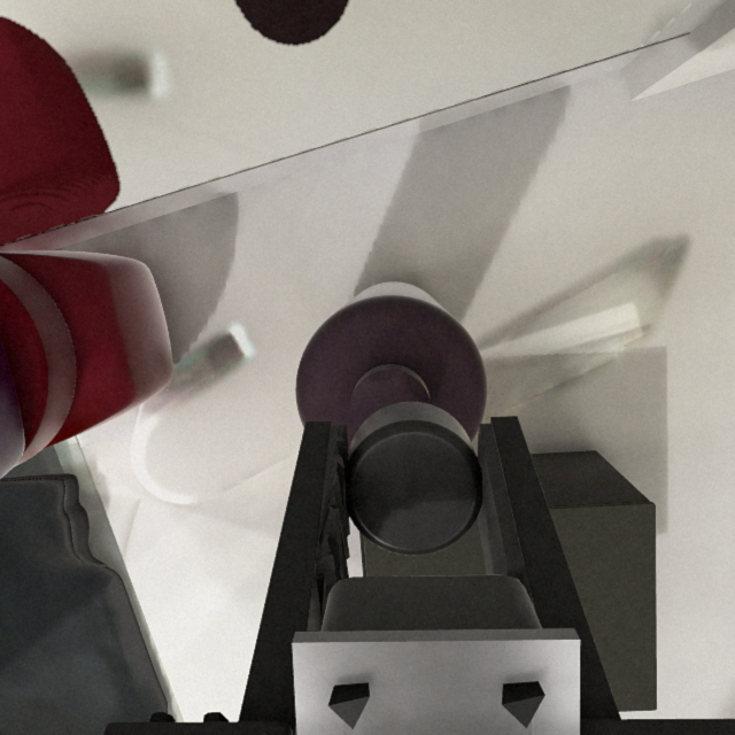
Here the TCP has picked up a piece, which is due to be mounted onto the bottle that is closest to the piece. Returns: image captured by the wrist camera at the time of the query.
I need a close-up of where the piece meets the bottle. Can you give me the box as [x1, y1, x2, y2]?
[330, 280, 590, 540]
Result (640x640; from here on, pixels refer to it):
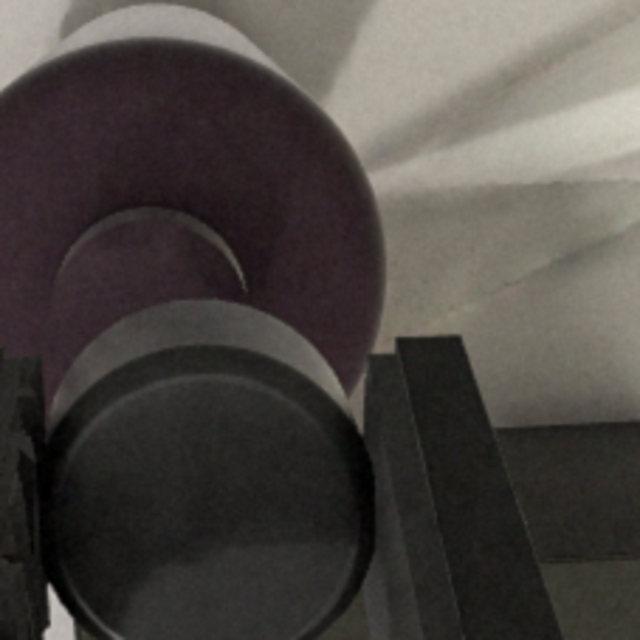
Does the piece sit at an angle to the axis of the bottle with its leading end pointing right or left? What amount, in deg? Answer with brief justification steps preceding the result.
Leading end at (199, 449)
20 mm back along its center line: (204, 511)
If it were straight, that would be at (204, 509)
The difference has a component of 0.7 px right
At about 10.2 px/mm, that's 0.7 / 10.2 = 0.1 mm
Its rear end leans asin(0.1 / 20) = 0° that way
Final answer: 0°
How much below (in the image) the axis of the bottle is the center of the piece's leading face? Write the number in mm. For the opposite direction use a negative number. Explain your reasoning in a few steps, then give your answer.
Leading end at (199, 449), bottle at (149, 320)
Gap along the axis ≈ 31.8 mm
Pushed straight on, it lands at (194, 376)
Its miss has a component of 55.9 px toward the bottom of the picture
Scale that way ≈ 7.57 px/mm
Offset = 55.9 / 7.57 = 7.4 mm
Final answer: +7.4
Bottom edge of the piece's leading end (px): (198, 596)
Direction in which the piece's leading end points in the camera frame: [0.04, -0.16, 0.99]
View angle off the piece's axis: 17°
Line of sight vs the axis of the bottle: 12°
